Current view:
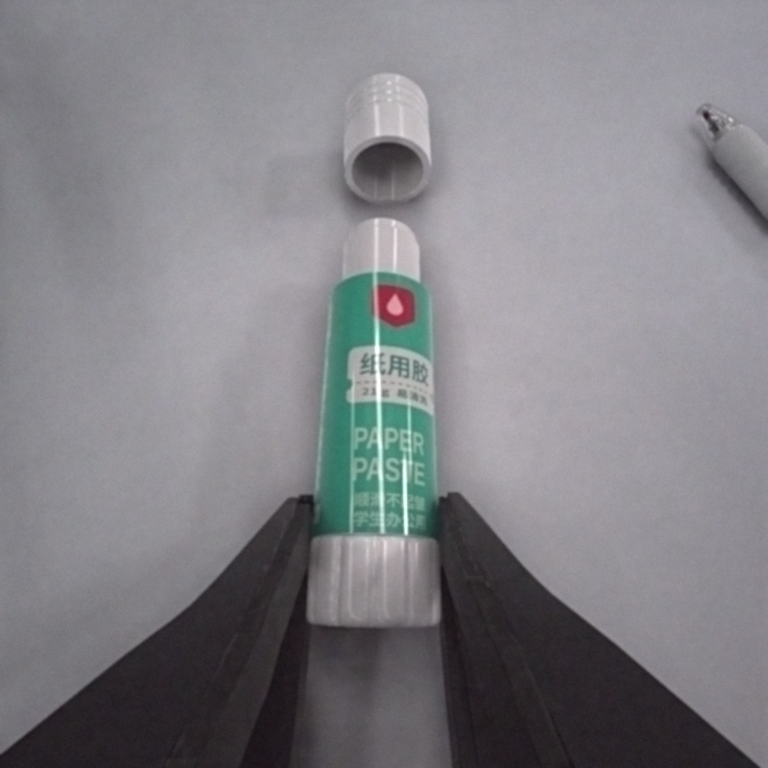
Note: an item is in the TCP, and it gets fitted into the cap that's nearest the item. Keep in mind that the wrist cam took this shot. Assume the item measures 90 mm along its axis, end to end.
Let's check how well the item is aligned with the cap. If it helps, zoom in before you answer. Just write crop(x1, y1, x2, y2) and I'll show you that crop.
crop(270, 60, 740, 530)
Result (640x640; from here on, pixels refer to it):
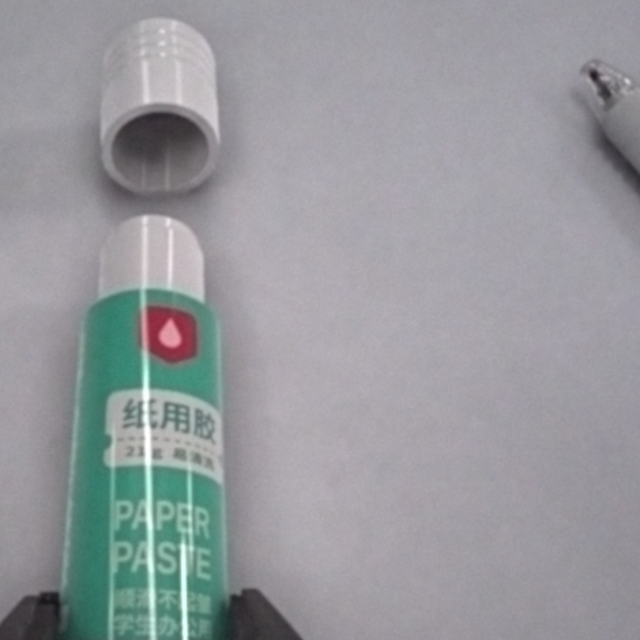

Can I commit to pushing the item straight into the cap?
Not yet. Move the item 1.8 mm right and 2.5 mm to the far side. Then push it straight in.
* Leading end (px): (152, 247)
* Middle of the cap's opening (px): (160, 153)
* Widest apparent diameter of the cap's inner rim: 98 px
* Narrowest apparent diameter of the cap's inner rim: 78 px
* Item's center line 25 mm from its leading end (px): (149, 358)
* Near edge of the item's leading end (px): (151, 214)
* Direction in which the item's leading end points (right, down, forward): [0.02, -0.91, 0.41]
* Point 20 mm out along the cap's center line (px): (161, 228)
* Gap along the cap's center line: 26.9 mm
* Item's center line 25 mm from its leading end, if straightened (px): (153, 360)
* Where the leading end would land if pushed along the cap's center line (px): (151, 144)
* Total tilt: 2 degrees
